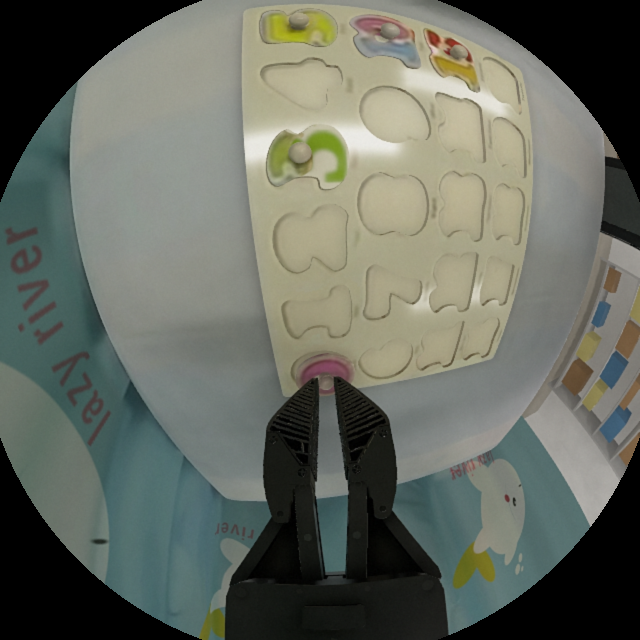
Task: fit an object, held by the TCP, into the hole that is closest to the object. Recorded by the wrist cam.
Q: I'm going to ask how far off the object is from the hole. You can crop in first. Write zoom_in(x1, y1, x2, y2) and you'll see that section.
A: zoom_in(260, 300, 390, 430)
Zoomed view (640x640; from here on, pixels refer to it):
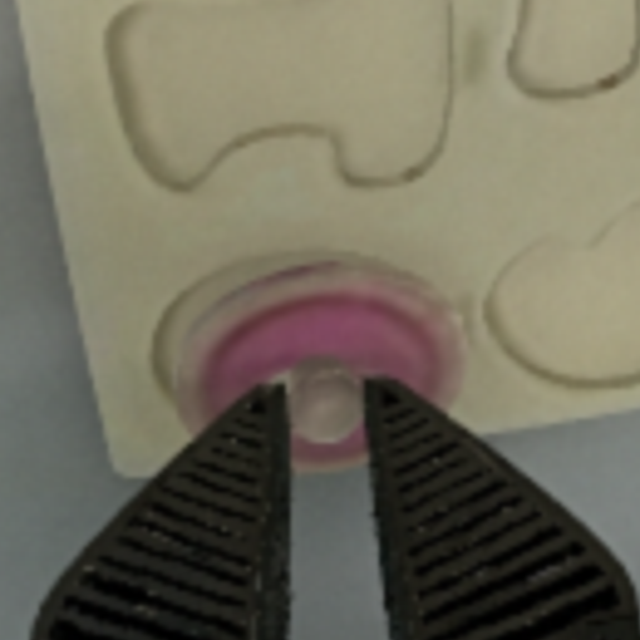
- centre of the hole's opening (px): (295, 351)
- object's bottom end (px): (321, 371)
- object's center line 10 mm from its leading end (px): (331, 414)
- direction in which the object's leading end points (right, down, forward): [-0.14, -0.44, 0.89]
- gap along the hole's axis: 5.3 mm
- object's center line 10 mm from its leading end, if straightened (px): (330, 417)
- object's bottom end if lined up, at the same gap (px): (299, 375)
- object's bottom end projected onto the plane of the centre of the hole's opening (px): (316, 348)
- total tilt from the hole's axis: 4 degrees
